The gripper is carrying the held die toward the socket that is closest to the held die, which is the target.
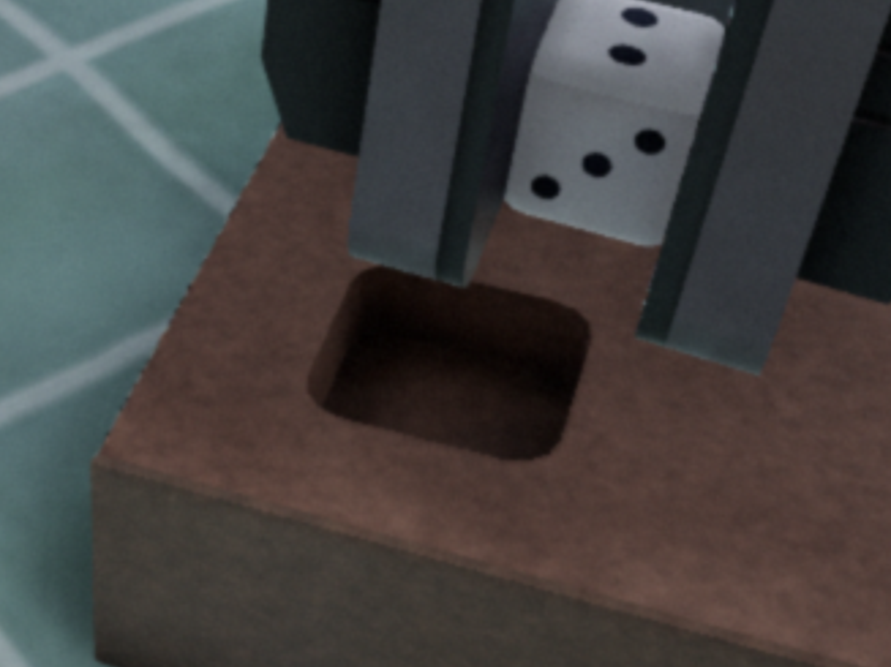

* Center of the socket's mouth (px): (450, 357)
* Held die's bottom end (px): (593, 189)
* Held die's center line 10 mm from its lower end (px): (628, 55)
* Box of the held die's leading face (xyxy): [485, 119, 698, 266]
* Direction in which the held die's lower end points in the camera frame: [-0.03, 0.82, 0.57]
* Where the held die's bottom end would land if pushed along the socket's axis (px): (559, 418)
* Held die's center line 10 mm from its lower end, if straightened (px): (613, 55)
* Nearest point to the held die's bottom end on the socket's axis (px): (474, 132)
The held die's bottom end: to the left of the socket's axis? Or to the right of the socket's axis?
Right
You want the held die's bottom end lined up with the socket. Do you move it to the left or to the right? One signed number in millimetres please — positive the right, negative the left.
-7.7
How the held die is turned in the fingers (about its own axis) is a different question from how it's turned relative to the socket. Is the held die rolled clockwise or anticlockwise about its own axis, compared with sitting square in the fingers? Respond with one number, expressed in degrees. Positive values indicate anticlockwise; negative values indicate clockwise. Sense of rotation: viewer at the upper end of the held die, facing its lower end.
1
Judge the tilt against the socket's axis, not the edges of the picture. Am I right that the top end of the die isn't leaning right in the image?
No
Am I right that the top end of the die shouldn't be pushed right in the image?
Yes
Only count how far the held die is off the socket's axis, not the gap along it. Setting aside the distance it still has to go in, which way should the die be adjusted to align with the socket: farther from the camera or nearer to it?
Farther
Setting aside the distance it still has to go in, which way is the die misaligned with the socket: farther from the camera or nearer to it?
Nearer
